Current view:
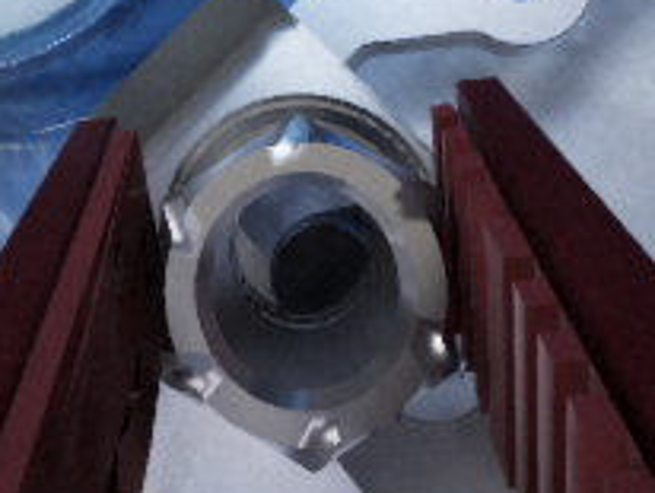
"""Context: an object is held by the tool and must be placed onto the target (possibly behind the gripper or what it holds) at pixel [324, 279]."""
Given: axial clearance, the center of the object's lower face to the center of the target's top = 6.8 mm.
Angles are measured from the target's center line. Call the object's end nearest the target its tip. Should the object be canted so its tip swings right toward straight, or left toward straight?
Right

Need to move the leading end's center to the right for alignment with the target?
yes

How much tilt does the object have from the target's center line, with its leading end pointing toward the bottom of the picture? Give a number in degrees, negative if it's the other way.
-4.8

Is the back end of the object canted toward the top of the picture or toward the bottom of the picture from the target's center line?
down

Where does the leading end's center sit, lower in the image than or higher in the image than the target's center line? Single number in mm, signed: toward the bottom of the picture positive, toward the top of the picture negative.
-5

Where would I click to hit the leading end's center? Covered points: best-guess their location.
(302, 237)

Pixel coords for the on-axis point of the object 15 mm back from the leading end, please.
(303, 263)

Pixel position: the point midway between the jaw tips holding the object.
(297, 204)

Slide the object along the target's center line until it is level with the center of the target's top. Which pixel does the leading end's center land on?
(312, 234)

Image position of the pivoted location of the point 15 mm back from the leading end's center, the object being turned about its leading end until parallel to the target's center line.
(273, 248)
